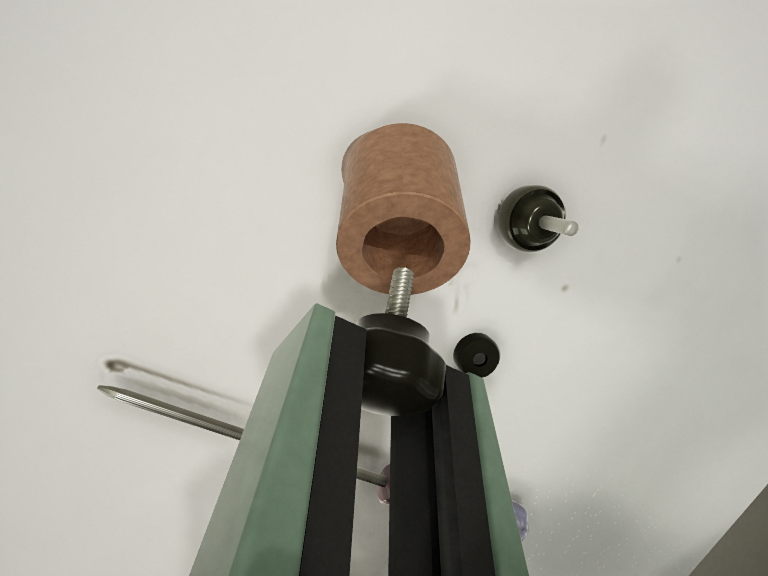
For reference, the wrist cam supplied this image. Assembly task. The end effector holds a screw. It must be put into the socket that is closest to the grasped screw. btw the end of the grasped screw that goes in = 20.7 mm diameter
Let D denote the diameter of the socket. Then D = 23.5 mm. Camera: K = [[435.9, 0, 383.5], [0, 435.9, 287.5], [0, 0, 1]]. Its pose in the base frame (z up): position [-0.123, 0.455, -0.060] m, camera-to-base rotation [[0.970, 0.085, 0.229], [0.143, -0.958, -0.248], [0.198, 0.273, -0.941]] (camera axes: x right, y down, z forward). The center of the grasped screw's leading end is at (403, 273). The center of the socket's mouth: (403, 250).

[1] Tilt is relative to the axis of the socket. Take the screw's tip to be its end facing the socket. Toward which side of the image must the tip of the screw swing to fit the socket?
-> Left
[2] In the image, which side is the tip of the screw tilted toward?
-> Right
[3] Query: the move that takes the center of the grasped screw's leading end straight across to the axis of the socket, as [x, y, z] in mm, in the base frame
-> [0.8, -2.3, -1.3]
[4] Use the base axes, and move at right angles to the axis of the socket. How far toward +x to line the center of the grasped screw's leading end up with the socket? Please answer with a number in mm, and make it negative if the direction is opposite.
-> +0.8
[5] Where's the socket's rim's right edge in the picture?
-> (444, 249)
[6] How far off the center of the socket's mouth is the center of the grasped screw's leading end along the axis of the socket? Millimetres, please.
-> 12.6 mm
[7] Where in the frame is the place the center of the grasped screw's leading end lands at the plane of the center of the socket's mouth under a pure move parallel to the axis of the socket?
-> (402, 242)
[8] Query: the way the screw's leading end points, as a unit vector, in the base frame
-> [0.22, 0.69, -0.69]
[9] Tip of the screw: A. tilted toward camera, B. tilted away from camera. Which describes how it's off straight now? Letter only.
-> A
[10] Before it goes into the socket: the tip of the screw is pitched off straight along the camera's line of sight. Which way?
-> Toward the lens
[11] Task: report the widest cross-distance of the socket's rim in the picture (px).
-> 82 px
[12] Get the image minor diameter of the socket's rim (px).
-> 62 px
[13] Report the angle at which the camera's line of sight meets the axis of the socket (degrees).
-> 41 degrees
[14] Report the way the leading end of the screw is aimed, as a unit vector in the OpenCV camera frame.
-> [0.17, -0.83, 0.53]
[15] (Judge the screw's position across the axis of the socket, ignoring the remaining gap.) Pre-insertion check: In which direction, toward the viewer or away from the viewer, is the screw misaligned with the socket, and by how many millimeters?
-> Toward the viewer, 2.7 mm
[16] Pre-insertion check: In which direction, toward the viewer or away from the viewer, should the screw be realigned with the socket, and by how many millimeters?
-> Away from the viewer, 2.7 mm
